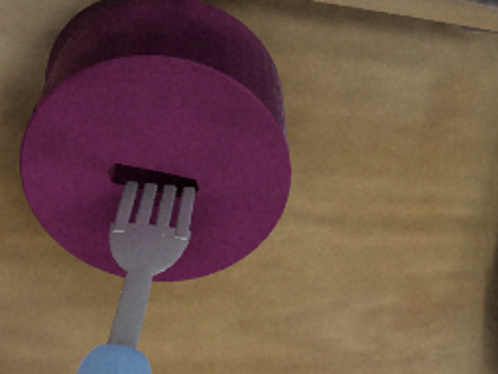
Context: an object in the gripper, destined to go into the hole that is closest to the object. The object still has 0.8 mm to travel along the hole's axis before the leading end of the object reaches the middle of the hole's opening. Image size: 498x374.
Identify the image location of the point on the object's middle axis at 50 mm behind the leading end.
(126, 334)

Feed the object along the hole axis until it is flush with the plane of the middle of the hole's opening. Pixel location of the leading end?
(161, 183)

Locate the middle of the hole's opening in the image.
(153, 180)

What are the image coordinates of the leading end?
(160, 185)

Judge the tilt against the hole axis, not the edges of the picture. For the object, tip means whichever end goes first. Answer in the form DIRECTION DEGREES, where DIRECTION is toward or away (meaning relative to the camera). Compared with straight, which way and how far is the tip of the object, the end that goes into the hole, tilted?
toward 3

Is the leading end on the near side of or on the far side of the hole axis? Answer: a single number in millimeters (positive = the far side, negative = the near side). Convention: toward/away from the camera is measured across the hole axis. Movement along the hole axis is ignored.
0.5

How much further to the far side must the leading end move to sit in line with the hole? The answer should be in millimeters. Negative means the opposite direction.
-0.5

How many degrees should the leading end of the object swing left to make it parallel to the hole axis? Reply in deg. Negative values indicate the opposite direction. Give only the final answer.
2

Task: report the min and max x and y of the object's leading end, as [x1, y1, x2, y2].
[126, 179, 195, 191]

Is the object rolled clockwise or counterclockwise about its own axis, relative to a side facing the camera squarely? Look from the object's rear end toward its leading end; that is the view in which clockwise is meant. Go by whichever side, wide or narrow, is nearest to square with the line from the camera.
counterclockwise

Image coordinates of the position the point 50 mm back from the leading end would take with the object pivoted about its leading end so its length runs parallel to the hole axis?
(138, 327)

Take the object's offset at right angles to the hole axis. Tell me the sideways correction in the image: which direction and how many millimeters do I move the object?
Left, 2.0 mm
